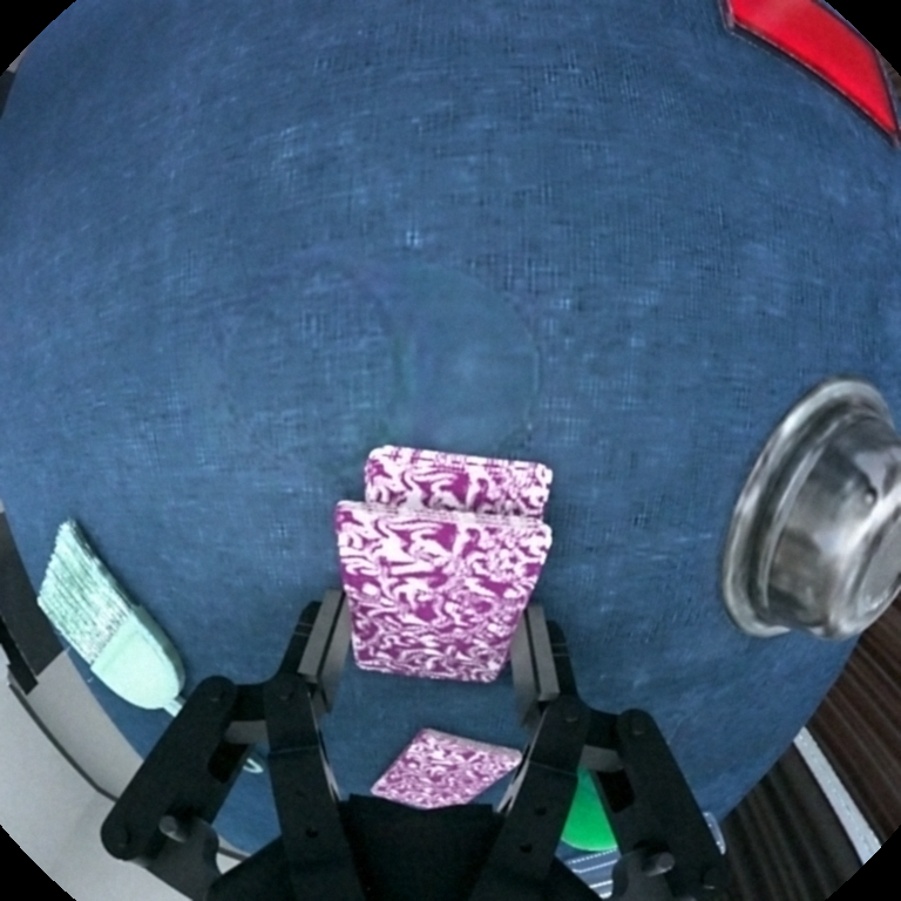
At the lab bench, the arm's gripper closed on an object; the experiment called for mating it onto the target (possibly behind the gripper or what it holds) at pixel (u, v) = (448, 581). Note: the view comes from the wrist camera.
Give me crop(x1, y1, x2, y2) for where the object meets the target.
crop(250, 330, 710, 790)
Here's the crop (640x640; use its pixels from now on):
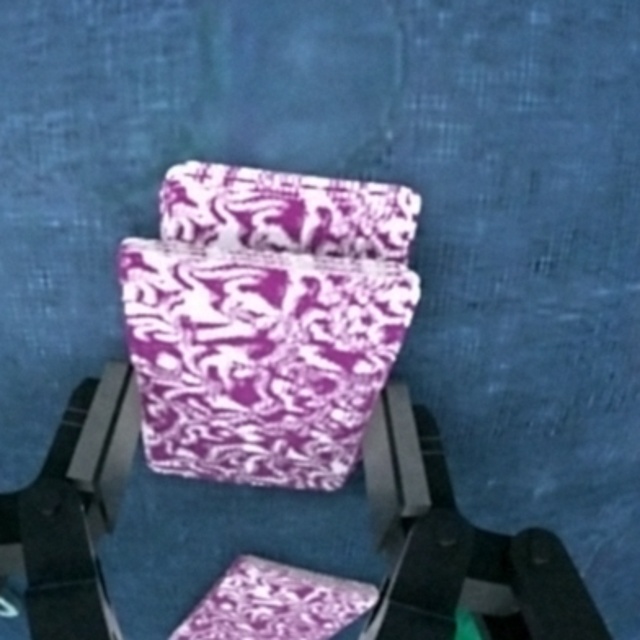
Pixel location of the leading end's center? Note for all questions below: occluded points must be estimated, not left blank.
(255, 386)
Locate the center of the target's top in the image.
(275, 349)
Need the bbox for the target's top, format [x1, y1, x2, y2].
[168, 171, 417, 474]
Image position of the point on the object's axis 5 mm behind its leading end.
(253, 403)
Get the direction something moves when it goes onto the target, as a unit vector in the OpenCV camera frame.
[0.04, -0.28, 0.96]
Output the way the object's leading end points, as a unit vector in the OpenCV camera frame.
[0.05, -0.51, 0.86]
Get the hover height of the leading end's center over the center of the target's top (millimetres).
11.2
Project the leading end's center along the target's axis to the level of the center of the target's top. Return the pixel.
(258, 360)
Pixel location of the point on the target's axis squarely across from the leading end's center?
(273, 375)
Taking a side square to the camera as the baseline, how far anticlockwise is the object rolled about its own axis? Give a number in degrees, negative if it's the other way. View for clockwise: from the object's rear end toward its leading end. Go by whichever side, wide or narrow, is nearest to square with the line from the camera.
1
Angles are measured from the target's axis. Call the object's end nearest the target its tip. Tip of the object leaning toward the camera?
Yes
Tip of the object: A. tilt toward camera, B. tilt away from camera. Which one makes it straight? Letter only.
B
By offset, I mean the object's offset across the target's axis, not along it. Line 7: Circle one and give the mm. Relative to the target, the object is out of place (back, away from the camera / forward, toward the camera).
Back, away from the camera, 4.1 mm
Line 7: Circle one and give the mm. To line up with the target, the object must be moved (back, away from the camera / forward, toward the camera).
Forward, toward the camera, 4.1 mm
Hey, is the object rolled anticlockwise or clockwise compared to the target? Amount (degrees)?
0°
